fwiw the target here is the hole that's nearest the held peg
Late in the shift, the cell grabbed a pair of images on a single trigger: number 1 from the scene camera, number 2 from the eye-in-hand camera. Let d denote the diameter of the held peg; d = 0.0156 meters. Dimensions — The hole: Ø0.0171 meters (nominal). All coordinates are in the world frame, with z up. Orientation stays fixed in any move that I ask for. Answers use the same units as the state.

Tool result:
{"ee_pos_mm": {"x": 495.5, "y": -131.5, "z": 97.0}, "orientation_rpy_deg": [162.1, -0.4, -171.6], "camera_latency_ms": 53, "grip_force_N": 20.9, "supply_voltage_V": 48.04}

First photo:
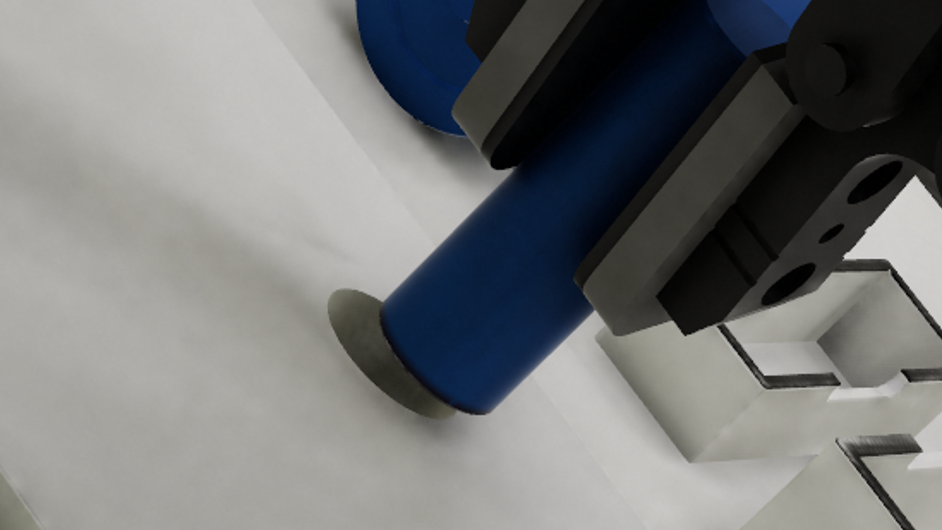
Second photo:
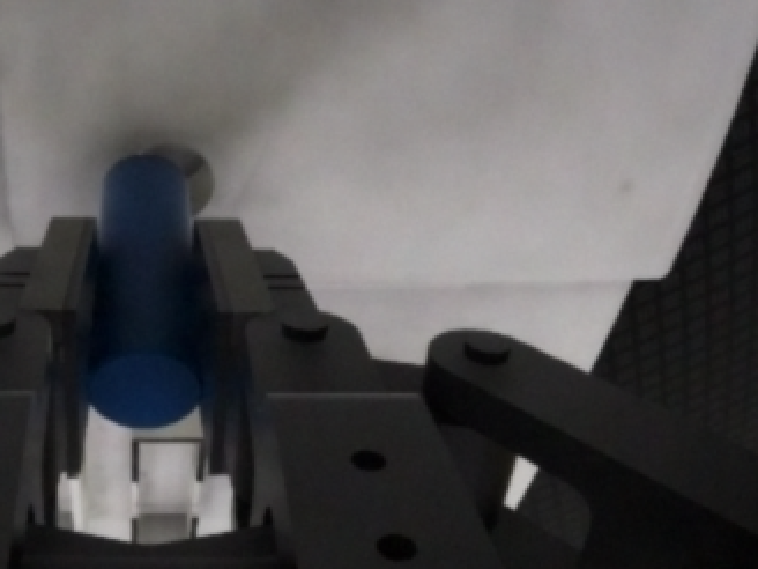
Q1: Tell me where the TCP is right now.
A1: {"x": 495.5, "y": -131.5, "z": 97.0}
